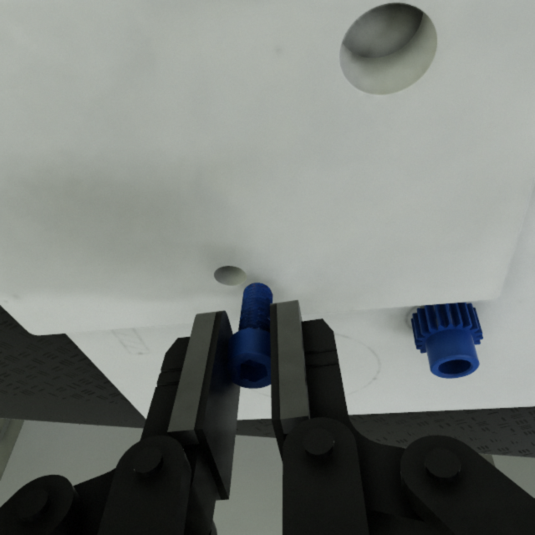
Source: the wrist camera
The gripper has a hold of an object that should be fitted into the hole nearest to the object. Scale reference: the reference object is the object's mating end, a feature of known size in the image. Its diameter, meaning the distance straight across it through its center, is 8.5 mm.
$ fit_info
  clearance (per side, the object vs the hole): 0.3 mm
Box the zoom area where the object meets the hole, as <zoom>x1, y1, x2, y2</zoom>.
<zoom>150, 200, 350, 400</zoom>
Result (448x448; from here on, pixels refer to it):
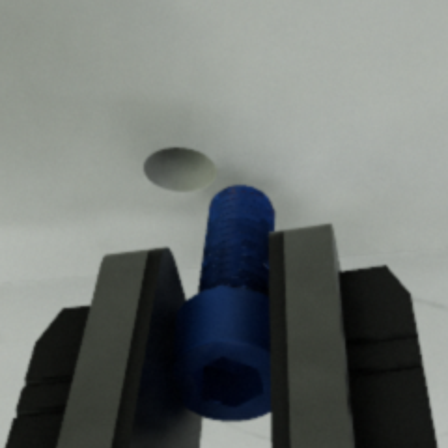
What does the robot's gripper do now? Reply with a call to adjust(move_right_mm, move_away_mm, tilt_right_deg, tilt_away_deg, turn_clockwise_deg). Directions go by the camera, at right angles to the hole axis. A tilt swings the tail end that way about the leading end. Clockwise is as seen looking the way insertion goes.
adjust(-8.1, -0.8, 1, 13, 0)
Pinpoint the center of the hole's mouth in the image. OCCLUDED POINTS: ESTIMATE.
(179, 171)
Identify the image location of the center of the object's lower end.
(242, 210)
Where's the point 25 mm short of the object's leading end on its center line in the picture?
(232, 363)
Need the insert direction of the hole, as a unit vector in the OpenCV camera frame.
[0.03, -0.78, 0.63]
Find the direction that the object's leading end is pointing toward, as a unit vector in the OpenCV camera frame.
[0.03, -0.61, 0.79]
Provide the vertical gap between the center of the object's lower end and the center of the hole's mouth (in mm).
4.9 mm
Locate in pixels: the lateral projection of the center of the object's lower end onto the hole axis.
(177, 202)
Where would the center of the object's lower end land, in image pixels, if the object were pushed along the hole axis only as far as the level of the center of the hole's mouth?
(243, 179)
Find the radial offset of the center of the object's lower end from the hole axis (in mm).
8.2 mm
